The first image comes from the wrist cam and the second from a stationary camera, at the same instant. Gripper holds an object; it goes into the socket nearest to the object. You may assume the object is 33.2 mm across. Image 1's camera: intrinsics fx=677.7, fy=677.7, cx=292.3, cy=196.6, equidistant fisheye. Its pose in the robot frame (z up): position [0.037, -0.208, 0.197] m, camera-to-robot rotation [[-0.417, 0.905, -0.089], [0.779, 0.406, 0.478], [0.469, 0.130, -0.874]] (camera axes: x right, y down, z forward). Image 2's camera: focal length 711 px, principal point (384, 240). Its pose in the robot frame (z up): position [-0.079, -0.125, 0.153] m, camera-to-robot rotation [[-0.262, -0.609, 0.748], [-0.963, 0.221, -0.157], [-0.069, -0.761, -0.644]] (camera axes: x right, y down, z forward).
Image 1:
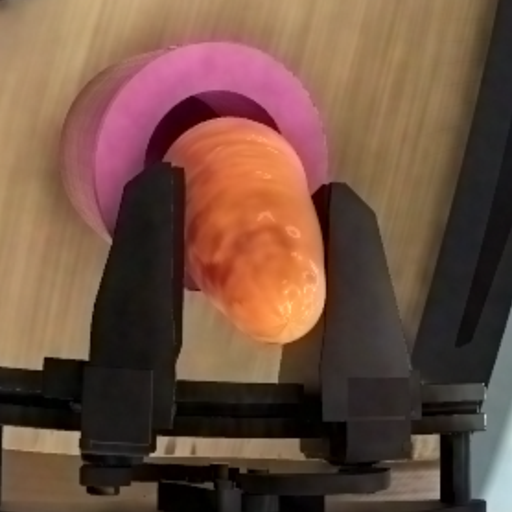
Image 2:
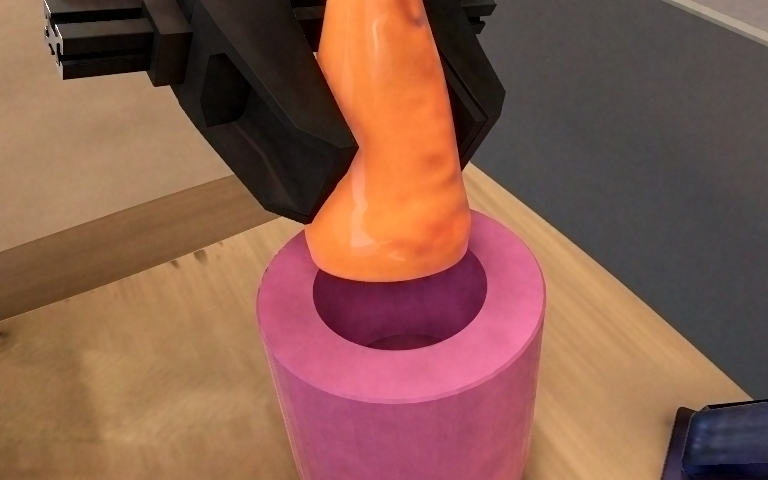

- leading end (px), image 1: (226, 183)
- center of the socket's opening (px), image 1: (218, 167)
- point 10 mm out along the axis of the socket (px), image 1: (235, 171)
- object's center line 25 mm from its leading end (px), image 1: (246, 229)
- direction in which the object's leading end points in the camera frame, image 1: [-0.24, -0.37, 0.90]
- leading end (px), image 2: (389, 254)
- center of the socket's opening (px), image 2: (399, 283)
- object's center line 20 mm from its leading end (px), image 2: (383, 159)
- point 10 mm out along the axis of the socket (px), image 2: (396, 247)
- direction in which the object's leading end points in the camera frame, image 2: [0.06, 0.93, 0.36]
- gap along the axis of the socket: 5.9 mm
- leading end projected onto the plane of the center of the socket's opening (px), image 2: (391, 275)
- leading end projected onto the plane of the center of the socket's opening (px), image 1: (216, 180)

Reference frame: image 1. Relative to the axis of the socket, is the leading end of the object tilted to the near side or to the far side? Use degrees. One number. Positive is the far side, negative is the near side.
9

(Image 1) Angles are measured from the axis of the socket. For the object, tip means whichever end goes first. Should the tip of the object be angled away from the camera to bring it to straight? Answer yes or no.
no

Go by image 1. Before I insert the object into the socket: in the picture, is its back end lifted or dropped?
Dropped

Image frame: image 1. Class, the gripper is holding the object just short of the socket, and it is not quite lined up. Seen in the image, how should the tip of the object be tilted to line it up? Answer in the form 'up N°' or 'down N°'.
down 17°
